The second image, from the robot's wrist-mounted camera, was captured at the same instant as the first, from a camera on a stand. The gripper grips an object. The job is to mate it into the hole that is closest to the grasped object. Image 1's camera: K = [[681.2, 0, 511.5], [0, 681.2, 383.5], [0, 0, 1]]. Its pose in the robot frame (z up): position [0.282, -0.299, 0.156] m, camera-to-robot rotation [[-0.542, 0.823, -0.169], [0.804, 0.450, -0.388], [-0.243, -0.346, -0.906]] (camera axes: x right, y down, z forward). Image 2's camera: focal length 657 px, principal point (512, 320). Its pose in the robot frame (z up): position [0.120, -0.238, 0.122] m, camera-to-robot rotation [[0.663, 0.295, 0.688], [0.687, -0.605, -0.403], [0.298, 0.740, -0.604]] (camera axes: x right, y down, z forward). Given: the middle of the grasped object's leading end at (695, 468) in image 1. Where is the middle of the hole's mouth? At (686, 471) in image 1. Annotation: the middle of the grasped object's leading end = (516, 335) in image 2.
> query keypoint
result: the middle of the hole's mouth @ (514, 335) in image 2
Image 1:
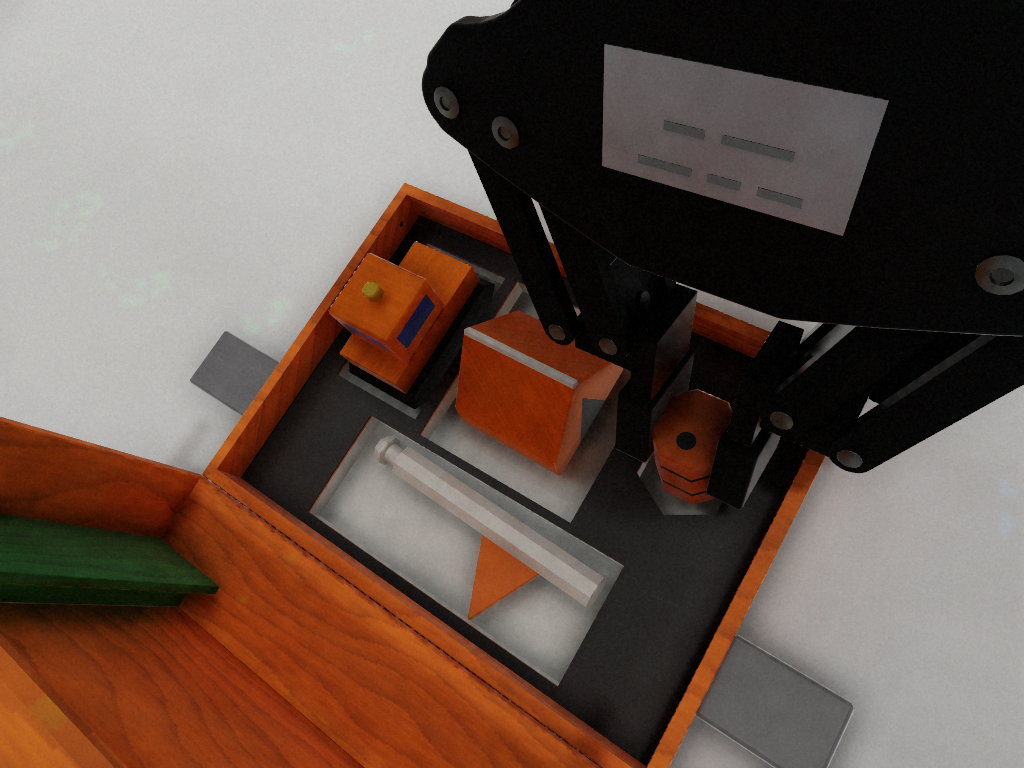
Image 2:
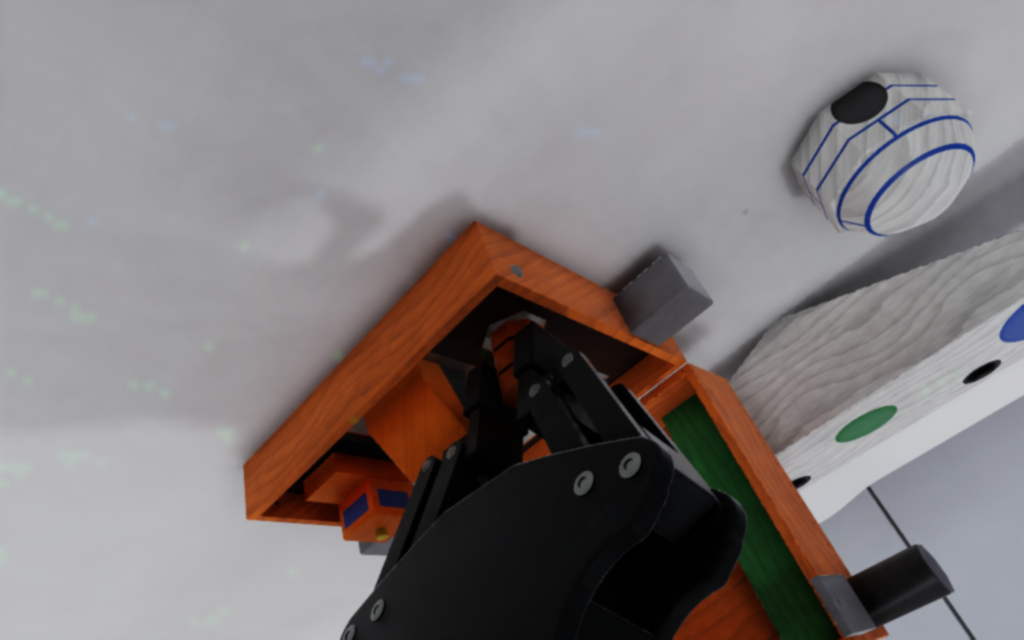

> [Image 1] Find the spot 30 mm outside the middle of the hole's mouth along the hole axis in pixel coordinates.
(684, 431)
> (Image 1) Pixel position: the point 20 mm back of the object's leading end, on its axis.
(694, 429)
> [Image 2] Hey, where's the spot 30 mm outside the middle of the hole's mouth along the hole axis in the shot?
(548, 421)
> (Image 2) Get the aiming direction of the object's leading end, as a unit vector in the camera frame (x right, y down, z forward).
[-0.18, -0.75, 0.64]
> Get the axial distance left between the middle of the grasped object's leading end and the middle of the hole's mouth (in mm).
1.6 mm
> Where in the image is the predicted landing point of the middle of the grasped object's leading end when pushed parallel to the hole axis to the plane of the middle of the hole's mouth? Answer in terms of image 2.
(514, 331)
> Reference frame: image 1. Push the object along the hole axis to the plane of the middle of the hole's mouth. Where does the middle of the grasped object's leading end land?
(695, 469)
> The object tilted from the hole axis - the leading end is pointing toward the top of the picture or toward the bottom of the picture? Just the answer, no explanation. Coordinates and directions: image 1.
down
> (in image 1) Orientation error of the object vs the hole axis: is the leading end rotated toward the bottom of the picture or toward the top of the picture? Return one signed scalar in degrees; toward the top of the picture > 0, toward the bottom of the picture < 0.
-7
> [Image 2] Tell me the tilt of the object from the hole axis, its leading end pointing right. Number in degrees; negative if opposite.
6
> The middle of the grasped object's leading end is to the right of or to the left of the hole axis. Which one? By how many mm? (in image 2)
right, 0.5 mm
